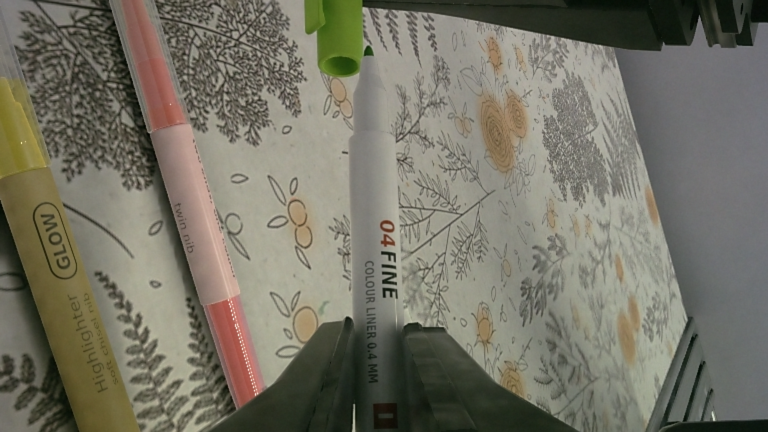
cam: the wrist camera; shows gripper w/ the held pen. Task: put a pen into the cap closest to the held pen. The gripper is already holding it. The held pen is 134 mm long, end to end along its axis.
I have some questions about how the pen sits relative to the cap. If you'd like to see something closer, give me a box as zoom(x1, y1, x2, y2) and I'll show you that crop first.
zoom(250, 0, 480, 230)
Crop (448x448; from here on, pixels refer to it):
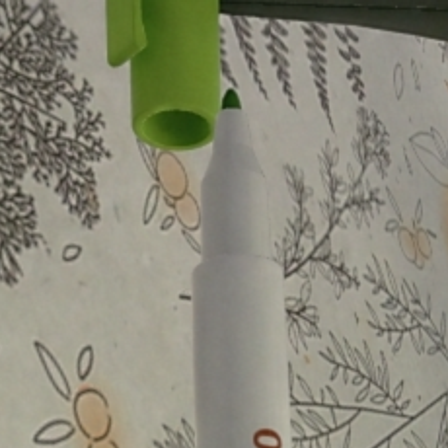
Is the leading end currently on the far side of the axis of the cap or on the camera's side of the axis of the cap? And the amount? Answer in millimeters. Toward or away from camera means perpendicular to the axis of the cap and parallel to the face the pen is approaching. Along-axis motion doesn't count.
Camera's side, 11.9 mm
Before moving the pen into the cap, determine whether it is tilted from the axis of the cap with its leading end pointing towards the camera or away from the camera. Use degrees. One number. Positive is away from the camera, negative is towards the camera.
0
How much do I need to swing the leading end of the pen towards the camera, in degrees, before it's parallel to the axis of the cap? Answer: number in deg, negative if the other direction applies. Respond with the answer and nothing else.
0
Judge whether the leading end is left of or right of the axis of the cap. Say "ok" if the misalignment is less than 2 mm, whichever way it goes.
Right
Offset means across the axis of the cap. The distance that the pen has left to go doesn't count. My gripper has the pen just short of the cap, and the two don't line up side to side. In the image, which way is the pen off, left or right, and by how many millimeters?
Right, 6.6 mm
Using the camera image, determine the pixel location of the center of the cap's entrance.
(176, 128)
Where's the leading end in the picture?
(230, 88)
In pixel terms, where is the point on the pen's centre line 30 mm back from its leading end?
(239, 326)
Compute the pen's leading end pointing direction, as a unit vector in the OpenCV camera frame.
[-0.04, -0.94, 0.33]
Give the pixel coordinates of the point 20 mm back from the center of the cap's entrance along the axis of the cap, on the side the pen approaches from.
(178, 274)
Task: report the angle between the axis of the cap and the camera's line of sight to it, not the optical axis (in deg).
59°
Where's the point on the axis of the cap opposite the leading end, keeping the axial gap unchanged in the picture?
(176, 142)
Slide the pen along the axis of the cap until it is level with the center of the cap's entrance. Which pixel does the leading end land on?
(230, 73)
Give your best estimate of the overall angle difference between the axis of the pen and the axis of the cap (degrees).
0°
